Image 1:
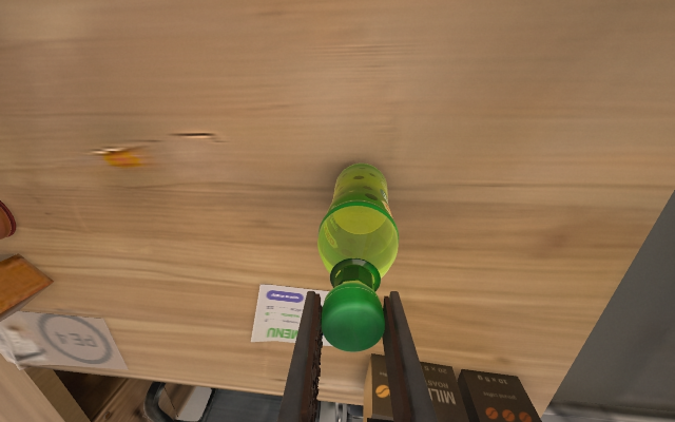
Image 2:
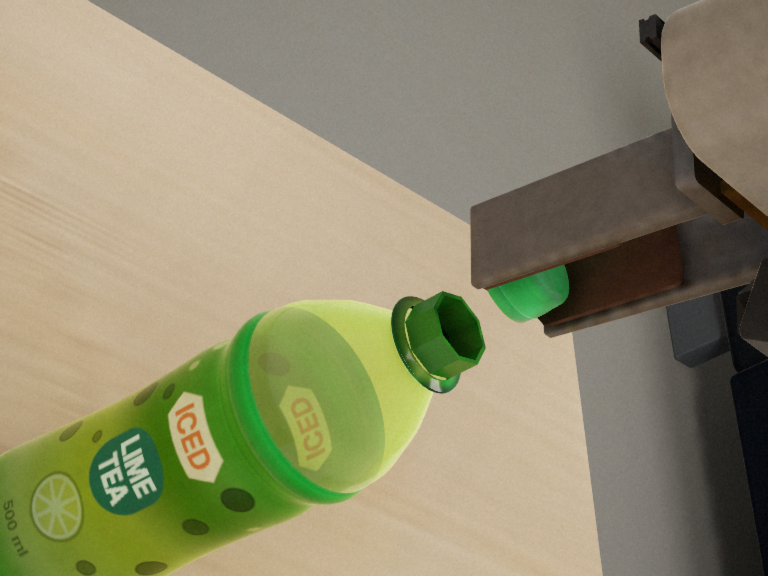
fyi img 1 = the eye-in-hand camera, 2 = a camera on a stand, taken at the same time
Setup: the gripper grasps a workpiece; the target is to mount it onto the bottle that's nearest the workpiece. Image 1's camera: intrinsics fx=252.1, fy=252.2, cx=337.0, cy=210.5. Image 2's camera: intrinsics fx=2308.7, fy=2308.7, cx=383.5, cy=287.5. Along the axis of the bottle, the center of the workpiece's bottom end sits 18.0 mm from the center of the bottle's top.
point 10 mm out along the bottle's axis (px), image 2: (485, 314)

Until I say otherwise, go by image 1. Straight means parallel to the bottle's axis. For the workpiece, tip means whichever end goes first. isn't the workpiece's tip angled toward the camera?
no

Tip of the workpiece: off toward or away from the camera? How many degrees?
Away, 5°
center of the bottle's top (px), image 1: (353, 294)
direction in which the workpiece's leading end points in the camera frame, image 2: [-0.80, 0.43, 0.42]
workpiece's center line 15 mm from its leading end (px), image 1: (353, 329)
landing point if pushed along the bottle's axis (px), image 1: (353, 282)
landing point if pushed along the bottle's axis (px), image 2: (456, 303)

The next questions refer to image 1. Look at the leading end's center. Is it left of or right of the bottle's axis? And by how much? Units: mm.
left, 0.6 mm

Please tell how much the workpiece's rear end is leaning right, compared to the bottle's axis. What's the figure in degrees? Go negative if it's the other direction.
5
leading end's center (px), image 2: (502, 279)
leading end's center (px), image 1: (351, 306)
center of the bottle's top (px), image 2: (460, 327)
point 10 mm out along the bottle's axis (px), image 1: (353, 307)

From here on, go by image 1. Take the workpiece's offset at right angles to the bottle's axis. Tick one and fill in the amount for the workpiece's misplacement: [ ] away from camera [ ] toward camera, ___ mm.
Toward camera, 8.6 mm

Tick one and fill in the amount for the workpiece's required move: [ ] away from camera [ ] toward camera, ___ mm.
Away from camera, 8.6 mm
